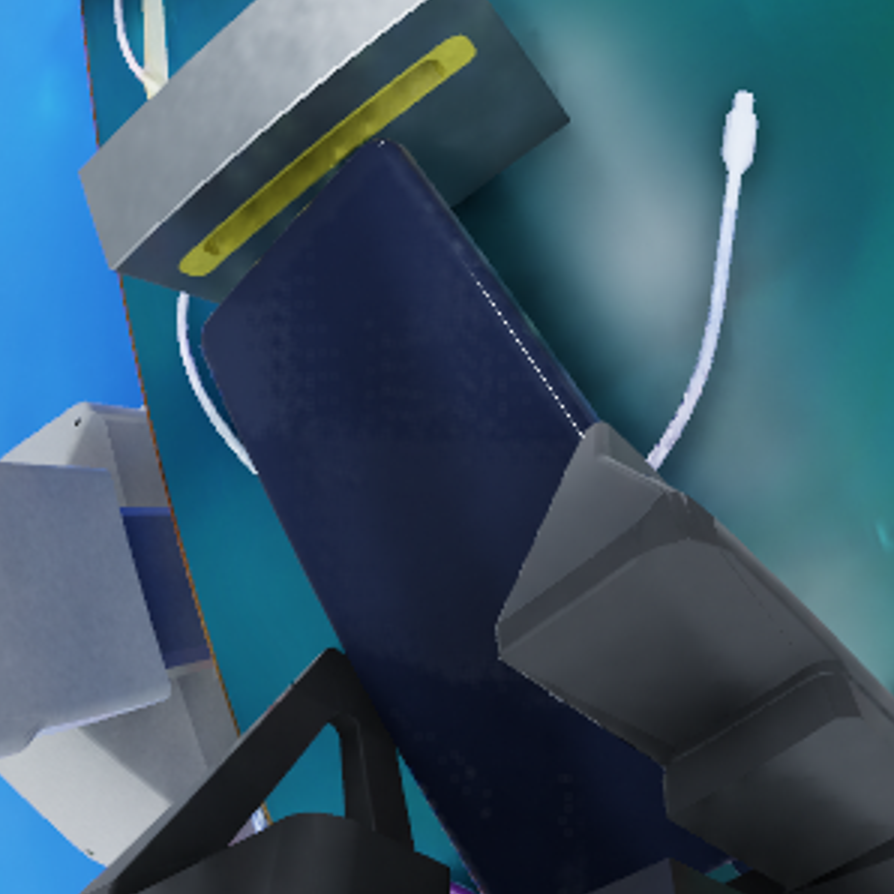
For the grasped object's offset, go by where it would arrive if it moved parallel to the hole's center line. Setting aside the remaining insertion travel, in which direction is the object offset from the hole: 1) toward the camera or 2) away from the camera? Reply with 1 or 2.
2

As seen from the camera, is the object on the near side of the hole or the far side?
far

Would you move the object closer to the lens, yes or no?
Yes

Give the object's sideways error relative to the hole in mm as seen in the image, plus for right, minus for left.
-15.2 mm

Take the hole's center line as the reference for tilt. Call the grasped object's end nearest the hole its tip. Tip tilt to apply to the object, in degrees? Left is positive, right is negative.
-2°

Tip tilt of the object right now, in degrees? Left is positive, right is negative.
+2°

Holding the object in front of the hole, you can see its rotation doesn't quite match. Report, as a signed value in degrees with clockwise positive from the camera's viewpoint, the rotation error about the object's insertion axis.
-7 degrees

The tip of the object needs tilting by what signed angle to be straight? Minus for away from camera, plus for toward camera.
+6°
